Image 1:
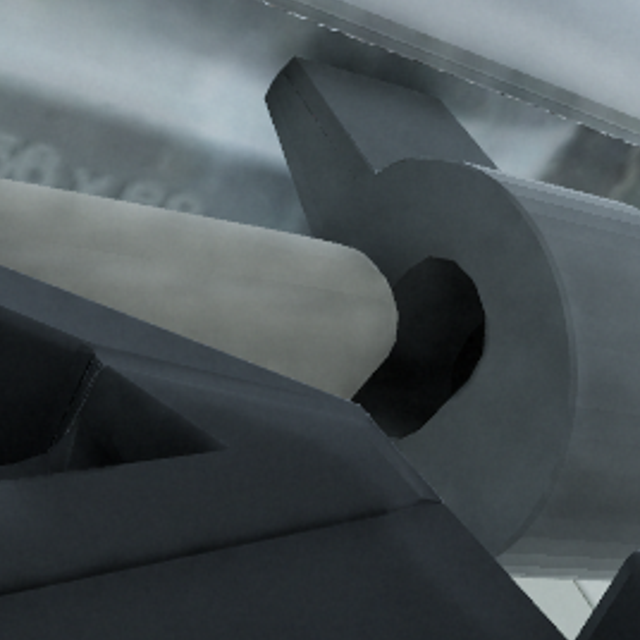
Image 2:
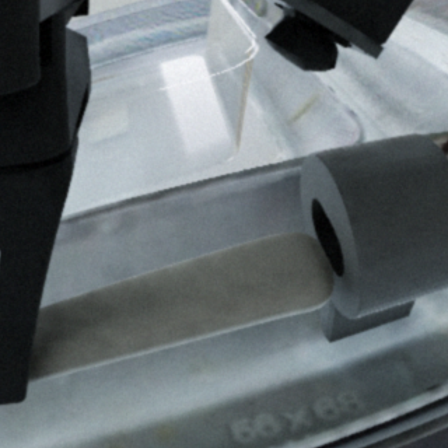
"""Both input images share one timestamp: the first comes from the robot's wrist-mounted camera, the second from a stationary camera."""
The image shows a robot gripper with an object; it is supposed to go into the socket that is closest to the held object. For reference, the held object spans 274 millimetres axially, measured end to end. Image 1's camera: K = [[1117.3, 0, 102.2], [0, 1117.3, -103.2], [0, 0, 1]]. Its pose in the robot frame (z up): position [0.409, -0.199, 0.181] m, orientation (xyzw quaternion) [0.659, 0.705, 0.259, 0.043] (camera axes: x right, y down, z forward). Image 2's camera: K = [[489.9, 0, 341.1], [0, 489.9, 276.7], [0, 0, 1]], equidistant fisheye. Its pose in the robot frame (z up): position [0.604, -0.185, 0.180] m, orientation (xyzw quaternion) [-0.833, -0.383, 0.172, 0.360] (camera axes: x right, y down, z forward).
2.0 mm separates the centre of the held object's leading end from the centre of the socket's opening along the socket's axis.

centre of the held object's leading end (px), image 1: [361, 341]
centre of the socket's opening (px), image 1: [411, 349]
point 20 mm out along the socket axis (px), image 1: [290, 330]
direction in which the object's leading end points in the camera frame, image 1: [0.87, 0.29, 0.41]
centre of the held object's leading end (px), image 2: [326, 263]
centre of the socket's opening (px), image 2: [326, 237]
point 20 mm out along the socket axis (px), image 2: [260, 254]
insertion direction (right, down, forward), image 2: [0.93, -0.26, 0.27]
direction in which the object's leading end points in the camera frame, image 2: [0.92, -0.28, 0.26]
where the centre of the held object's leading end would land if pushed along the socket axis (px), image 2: [333, 261]
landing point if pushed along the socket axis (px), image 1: [373, 343]
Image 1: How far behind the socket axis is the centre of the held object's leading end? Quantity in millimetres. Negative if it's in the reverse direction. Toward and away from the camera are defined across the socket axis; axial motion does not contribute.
7.3
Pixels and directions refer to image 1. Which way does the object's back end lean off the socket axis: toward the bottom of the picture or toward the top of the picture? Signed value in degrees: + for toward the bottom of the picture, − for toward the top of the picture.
-0.2
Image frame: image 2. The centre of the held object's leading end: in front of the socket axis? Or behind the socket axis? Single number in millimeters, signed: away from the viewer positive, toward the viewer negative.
0.2
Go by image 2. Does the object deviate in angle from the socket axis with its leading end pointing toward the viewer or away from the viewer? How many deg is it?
0.2 deg toward
